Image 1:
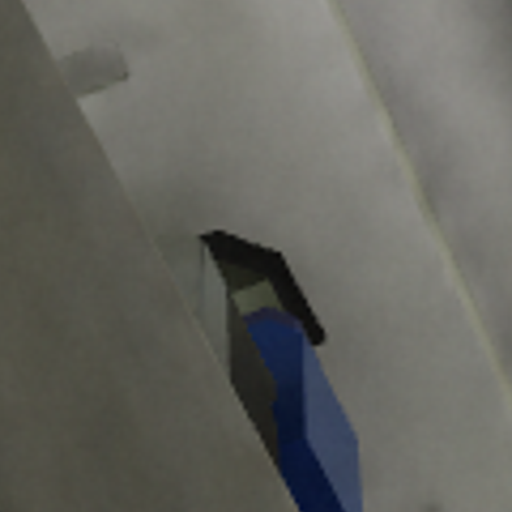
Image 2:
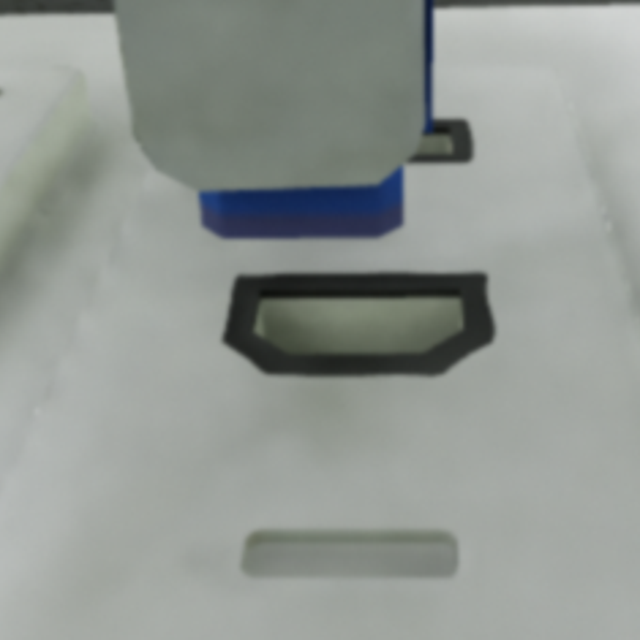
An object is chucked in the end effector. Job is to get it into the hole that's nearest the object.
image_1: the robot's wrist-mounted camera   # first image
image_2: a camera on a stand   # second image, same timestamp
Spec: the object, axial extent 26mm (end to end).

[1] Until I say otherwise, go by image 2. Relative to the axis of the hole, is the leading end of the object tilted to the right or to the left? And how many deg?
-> 1° left

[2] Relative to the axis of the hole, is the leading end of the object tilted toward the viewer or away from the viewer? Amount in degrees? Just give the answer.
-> 0°

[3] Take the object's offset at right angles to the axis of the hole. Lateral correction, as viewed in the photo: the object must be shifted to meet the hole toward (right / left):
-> Right

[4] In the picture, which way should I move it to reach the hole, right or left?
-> right

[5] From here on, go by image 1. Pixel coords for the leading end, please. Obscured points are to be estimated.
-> (221, 364)

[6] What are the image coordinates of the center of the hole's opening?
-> (183, 321)

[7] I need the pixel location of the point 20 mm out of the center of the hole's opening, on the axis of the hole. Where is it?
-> (176, 438)

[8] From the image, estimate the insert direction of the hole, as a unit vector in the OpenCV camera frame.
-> [0.00, -0.46, 0.89]

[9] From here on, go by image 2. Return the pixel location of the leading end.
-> (304, 214)

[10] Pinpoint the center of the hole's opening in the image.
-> (357, 320)

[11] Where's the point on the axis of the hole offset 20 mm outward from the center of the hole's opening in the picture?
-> (349, 111)

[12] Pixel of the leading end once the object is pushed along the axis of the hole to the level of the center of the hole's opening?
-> (311, 320)

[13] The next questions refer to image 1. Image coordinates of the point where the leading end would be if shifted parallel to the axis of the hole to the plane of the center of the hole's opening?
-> (222, 306)
